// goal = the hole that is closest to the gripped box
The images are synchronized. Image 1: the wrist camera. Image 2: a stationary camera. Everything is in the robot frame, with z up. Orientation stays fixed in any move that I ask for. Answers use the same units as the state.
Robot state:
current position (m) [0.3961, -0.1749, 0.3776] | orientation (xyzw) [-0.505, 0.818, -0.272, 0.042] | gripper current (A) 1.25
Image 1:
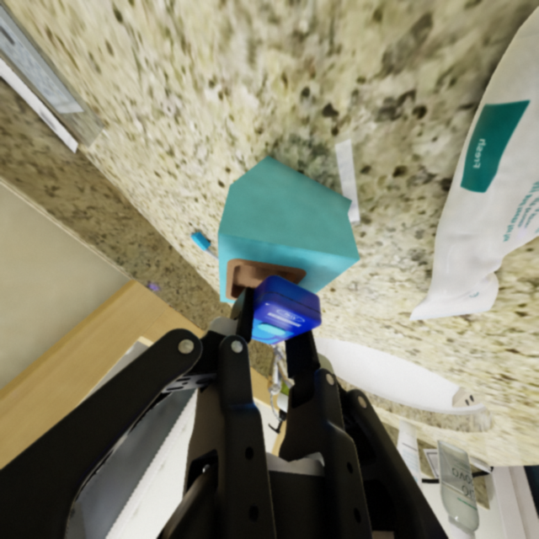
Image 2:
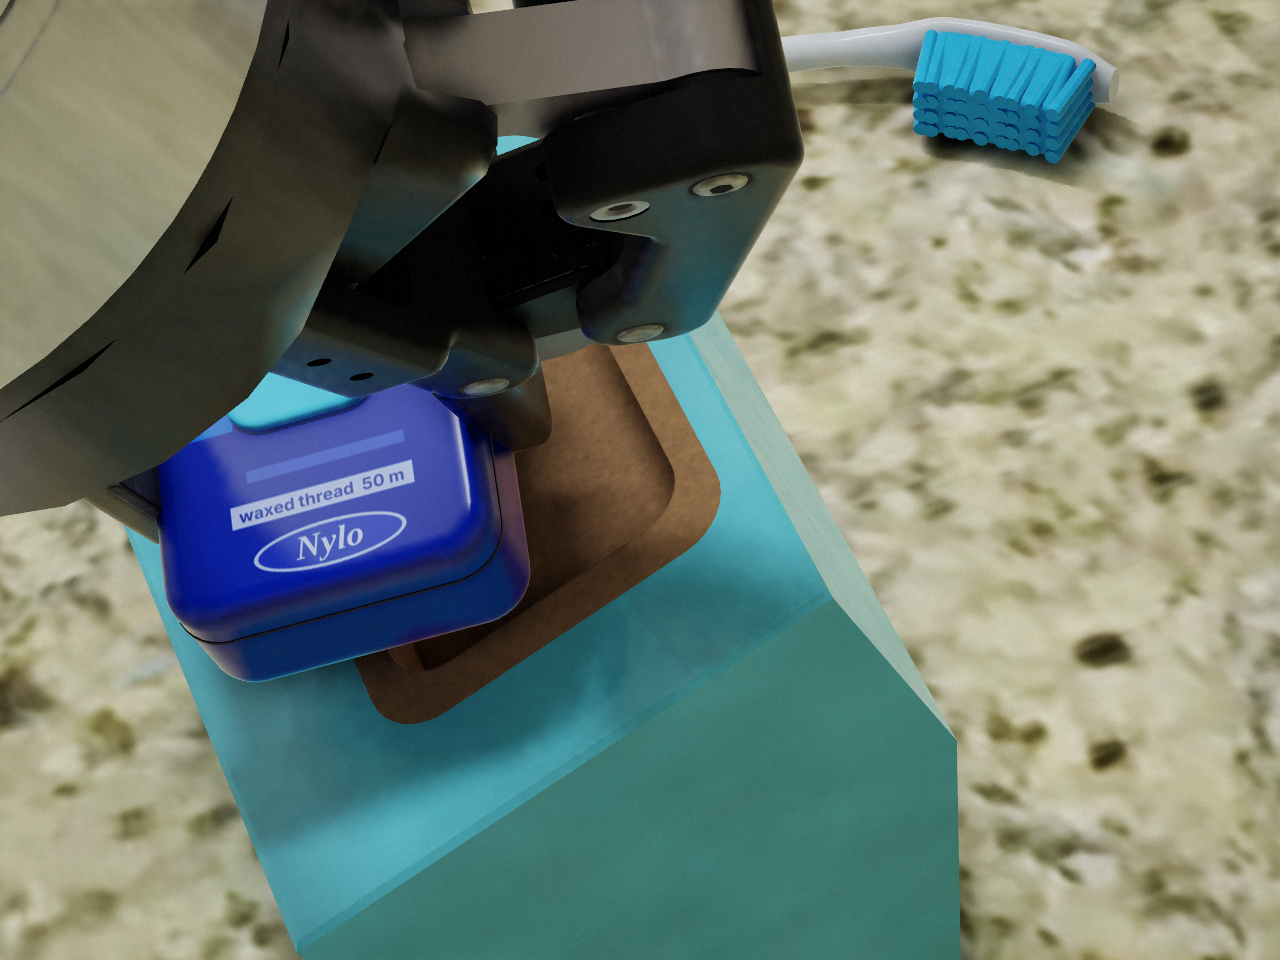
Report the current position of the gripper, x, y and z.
[0.3961, -0.1749, 0.3776]
